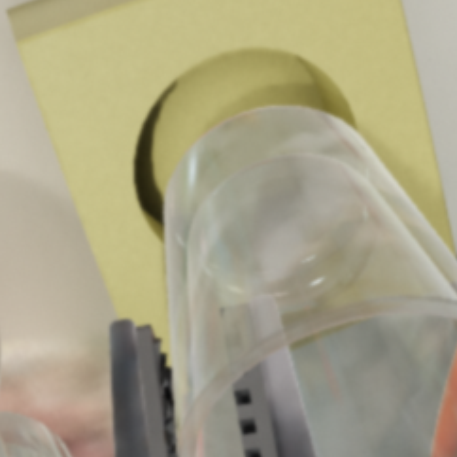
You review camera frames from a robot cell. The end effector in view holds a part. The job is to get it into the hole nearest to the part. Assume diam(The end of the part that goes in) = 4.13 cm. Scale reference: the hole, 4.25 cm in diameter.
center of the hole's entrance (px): [250, 164]
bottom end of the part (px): [270, 193]
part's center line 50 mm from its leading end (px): [350, 410]
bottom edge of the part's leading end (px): [262, 274]
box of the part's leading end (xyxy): [163, 101, 372, 274]
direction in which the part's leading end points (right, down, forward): [-0.21, -0.58, 0.79]
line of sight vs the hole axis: 24 degrees
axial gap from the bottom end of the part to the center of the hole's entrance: 7 mm
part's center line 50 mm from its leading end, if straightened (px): [387, 315]
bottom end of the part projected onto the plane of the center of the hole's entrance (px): [258, 181]
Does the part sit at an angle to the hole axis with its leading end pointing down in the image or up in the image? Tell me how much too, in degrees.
up, 18 degrees
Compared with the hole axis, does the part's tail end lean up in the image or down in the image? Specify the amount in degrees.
down, 18 degrees
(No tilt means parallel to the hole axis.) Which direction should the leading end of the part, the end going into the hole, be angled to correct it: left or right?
left
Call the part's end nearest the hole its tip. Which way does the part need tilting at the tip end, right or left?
Left
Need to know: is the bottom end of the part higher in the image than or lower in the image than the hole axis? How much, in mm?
lower, 3 mm
